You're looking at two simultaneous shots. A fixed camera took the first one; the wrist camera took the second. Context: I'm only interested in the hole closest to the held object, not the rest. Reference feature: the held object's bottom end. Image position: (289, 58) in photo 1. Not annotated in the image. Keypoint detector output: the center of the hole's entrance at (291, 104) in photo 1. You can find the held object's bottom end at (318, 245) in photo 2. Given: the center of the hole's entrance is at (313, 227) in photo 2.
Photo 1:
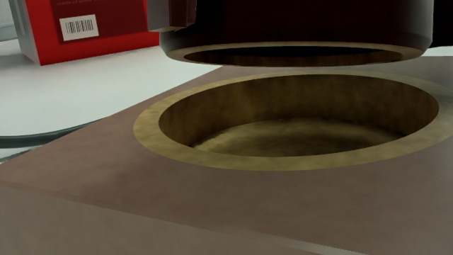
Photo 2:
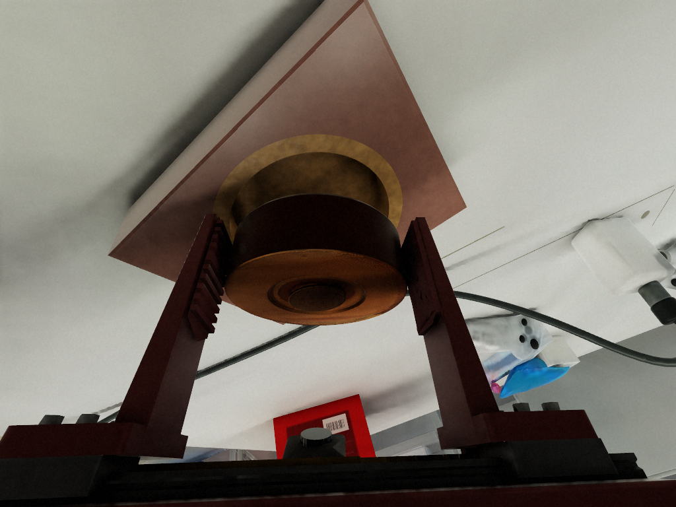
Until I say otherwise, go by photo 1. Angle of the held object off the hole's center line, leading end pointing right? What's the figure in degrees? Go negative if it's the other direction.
-4
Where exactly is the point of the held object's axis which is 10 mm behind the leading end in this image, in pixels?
(290, 25)
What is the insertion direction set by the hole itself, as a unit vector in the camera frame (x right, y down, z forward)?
[0.10, 0.94, 0.32]
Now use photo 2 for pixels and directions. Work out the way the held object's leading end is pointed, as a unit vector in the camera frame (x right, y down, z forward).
[-0.02, -0.85, 0.53]
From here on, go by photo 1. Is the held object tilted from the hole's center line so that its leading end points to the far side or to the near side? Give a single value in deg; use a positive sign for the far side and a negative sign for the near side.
-16
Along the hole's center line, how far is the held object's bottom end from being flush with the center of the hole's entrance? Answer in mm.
14.9 mm
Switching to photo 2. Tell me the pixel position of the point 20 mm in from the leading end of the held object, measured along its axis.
(318, 281)
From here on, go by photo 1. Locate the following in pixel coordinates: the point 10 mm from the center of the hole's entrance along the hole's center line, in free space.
(290, 74)
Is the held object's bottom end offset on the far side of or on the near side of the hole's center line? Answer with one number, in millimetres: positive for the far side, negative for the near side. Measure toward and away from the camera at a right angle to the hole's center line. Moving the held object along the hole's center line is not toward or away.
-0.3
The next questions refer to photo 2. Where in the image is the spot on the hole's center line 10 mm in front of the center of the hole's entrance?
(317, 239)
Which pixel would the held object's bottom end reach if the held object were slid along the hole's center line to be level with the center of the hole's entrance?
(313, 226)
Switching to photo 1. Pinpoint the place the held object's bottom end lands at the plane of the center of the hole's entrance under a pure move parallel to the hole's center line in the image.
(292, 104)
